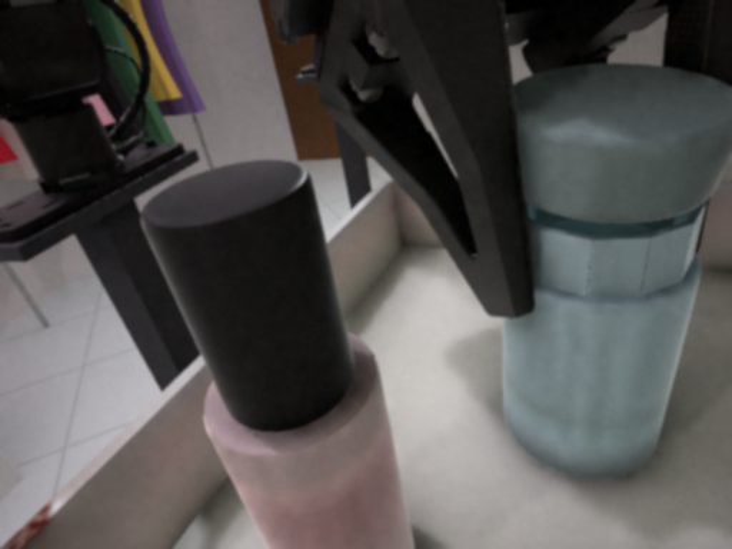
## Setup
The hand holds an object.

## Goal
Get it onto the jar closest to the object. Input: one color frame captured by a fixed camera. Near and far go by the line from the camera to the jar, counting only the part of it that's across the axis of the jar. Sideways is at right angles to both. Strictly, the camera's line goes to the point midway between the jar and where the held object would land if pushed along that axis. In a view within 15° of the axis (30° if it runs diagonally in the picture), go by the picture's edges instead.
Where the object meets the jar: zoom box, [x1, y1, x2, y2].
[402, 70, 732, 400]
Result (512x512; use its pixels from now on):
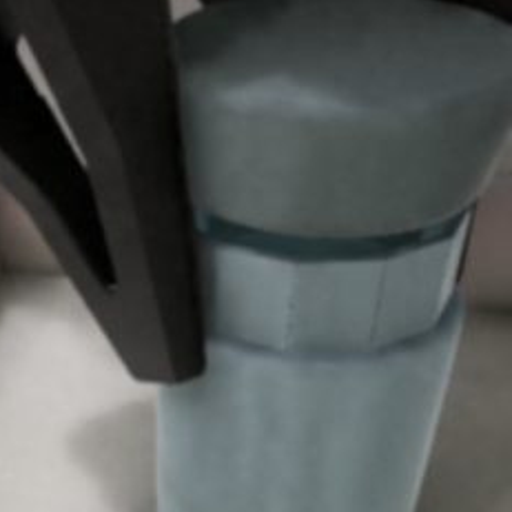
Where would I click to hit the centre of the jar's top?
(308, 199)
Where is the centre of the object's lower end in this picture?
(302, 156)
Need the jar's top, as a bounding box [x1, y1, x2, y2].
[170, 152, 468, 263]
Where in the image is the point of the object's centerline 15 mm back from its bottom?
(327, 46)
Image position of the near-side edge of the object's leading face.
(290, 239)
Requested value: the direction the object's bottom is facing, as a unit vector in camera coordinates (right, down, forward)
[0.11, 0.77, 0.63]
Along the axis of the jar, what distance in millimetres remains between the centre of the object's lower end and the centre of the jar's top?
4.8 mm
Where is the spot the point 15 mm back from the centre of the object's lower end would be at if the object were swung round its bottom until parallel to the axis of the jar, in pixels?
(314, 42)
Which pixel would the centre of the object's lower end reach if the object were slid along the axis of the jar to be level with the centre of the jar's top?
(299, 189)
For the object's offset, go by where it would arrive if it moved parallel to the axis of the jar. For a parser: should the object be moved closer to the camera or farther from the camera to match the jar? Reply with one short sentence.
It should be moved closer to the camera.
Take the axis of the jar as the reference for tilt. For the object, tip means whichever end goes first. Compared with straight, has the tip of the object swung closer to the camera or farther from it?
farther
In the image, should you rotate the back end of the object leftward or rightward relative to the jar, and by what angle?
Leftward, 6°
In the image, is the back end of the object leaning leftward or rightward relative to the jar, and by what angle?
Rightward, 6°
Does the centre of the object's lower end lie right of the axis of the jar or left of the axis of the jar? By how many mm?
Left, 1.3 mm
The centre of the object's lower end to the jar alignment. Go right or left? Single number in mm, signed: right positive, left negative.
1.3
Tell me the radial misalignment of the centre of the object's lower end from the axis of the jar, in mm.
3.7 mm
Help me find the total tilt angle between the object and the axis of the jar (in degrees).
8 degrees
